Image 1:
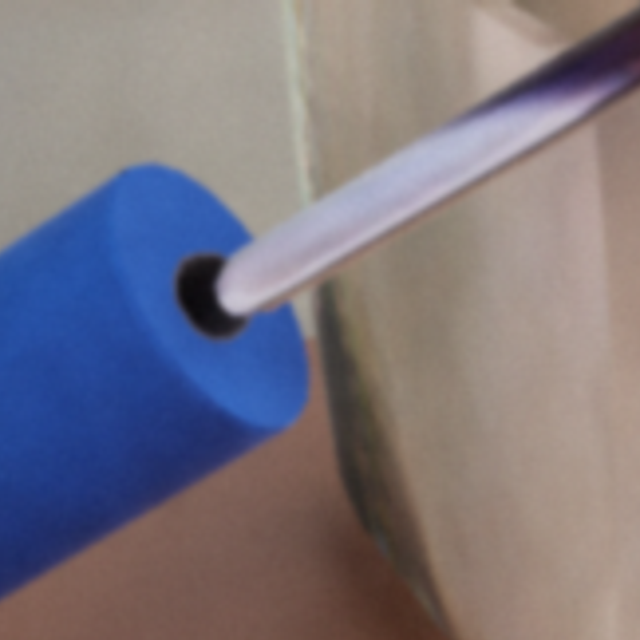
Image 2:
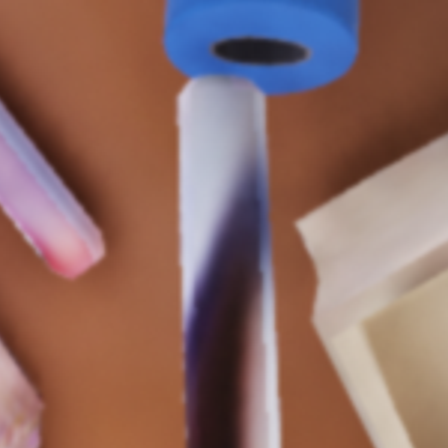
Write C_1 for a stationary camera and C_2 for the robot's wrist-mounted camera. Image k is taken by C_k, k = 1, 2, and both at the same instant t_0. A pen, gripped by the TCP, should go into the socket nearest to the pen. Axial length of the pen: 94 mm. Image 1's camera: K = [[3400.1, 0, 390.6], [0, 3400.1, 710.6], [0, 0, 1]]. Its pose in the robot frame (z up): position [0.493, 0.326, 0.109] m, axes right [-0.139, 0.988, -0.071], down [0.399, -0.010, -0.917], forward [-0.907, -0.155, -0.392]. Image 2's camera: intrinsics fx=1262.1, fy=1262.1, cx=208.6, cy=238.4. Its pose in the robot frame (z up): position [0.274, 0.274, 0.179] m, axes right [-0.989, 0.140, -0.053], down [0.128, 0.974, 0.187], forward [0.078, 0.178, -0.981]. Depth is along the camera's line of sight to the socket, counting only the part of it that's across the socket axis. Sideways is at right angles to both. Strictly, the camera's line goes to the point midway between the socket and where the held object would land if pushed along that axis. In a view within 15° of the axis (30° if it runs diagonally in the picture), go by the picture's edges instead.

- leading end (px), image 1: [235, 293]
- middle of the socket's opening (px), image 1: [214, 295]
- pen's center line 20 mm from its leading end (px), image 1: [484, 138]
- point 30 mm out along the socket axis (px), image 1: [574, 68]
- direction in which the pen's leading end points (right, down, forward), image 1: [-0.81, 0.44, 0.39]
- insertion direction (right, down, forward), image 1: [-0.78, 0.42, 0.46]
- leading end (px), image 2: [220, 81]
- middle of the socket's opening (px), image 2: [260, 51]
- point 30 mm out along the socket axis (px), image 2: [248, 327]
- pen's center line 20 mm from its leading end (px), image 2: [226, 263]
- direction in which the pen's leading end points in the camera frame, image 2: [-0.02, -0.94, 0.33]
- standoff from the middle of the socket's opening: 3 mm
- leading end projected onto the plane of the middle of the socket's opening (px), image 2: [222, 52]
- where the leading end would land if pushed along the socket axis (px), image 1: [196, 317]
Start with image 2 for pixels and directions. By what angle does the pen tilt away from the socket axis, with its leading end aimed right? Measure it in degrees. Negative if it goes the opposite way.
-4.4
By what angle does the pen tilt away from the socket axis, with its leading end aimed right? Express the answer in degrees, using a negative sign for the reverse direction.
-4.4
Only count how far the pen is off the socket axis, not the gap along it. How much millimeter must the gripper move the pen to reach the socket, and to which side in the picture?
4 mm to the right
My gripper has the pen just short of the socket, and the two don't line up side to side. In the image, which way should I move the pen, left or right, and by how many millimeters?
Right, 4 mm
